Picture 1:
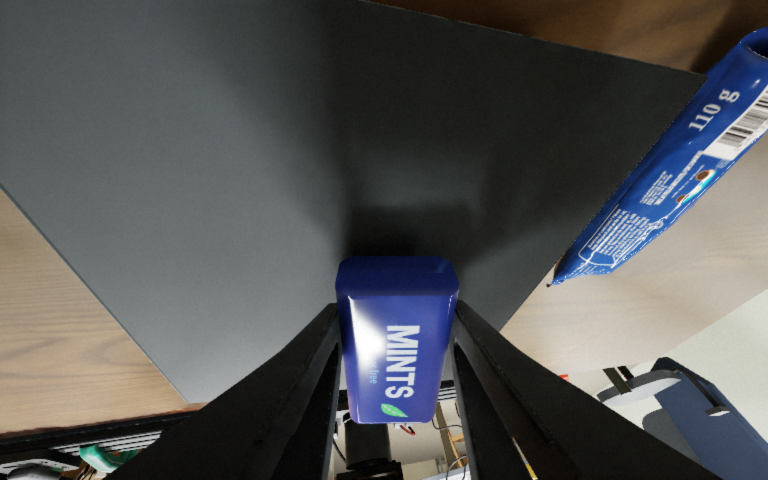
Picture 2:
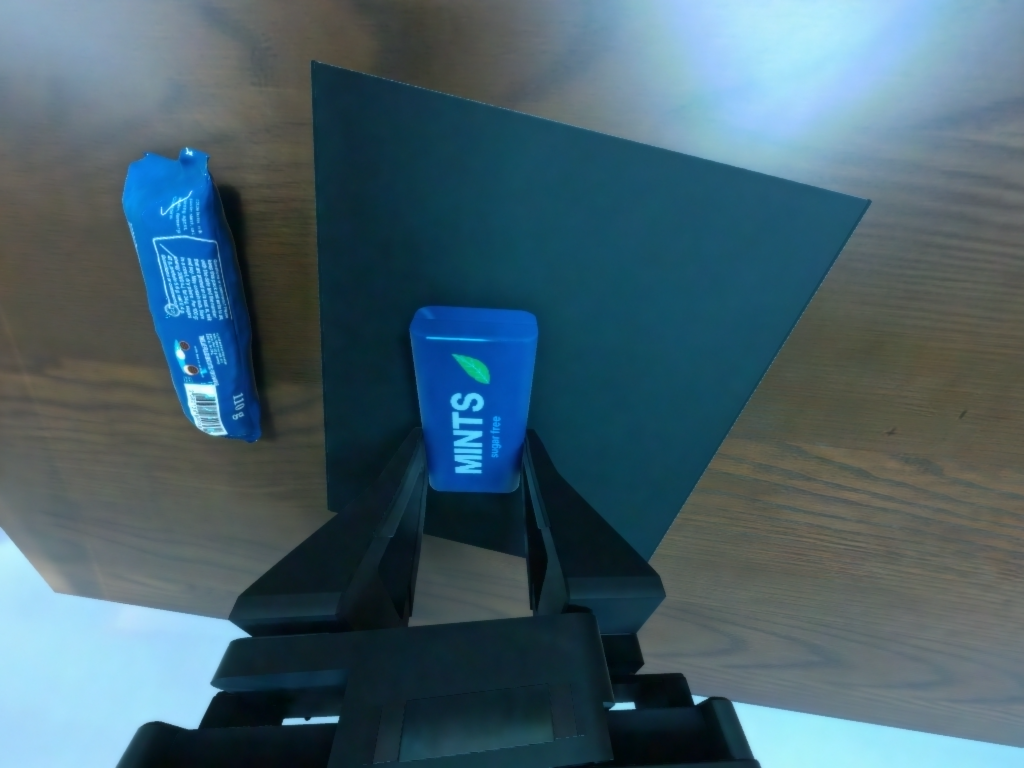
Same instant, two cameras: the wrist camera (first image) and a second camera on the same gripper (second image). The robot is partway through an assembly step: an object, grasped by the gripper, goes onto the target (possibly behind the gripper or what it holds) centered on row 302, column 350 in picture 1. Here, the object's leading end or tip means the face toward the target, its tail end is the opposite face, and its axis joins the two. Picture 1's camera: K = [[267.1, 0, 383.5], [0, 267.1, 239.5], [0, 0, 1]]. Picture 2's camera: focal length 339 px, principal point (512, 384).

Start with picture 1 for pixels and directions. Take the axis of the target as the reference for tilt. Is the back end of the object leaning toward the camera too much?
Yes
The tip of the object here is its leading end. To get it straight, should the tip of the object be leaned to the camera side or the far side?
Lean it 11.6° to the camera side.
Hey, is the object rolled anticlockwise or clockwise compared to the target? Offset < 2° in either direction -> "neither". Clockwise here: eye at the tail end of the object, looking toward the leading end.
anticlockwise
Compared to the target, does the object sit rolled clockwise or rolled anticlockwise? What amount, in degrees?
anticlockwise, 8.2°
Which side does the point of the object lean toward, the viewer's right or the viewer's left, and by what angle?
The viewer's right, 6.9°
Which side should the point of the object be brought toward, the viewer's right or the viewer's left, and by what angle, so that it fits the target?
The viewer's left, 6.9°
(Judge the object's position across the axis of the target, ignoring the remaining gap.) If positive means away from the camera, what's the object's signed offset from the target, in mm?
+8.1 mm
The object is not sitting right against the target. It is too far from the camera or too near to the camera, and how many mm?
Too far from the camera, by 8.1 mm.
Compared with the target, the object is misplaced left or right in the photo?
Right
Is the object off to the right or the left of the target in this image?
The right
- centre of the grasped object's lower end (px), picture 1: (392, 327)
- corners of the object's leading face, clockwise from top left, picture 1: (346, 255), (443, 254), (425, 378), (356, 379)
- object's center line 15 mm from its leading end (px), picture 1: (394, 357)
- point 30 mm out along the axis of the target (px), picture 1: (354, 371)
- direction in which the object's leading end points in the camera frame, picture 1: [-0.01, -0.51, 0.86]
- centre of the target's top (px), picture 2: (520, 401)
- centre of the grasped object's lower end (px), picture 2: (477, 393)
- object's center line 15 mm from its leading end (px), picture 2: (474, 418)
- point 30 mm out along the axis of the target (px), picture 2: (514, 440)
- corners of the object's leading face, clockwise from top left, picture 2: (425, 303), (529, 309), (513, 456), (439, 453)
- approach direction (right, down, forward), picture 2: [0.10, -0.43, 0.90]
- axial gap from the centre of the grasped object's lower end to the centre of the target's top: 10.3 mm
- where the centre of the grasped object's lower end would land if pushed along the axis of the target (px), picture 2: (481, 382)
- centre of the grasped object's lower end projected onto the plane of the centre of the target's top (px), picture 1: (389, 307)
